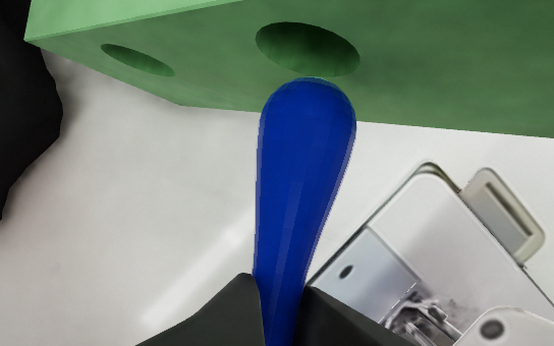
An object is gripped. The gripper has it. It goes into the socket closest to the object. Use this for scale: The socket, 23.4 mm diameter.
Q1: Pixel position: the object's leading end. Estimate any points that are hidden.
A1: (316, 82)
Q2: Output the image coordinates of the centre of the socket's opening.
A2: (307, 54)
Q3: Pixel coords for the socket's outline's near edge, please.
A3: (312, 24)
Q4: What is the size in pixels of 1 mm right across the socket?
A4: 4.5
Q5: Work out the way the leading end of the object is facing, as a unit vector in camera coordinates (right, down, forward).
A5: [0.20, -0.98, 0.05]
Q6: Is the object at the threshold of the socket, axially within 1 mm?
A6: no
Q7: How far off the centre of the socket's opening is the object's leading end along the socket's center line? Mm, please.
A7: 5.6 mm
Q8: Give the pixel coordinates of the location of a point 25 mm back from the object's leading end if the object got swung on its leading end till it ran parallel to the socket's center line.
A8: (290, 191)
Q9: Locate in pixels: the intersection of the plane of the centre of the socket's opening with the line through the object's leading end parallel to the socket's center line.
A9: (322, 57)
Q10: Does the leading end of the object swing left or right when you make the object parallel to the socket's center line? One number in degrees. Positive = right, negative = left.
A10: 2
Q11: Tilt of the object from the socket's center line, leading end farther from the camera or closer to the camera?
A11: farther
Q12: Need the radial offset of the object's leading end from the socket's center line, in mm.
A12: 3.5
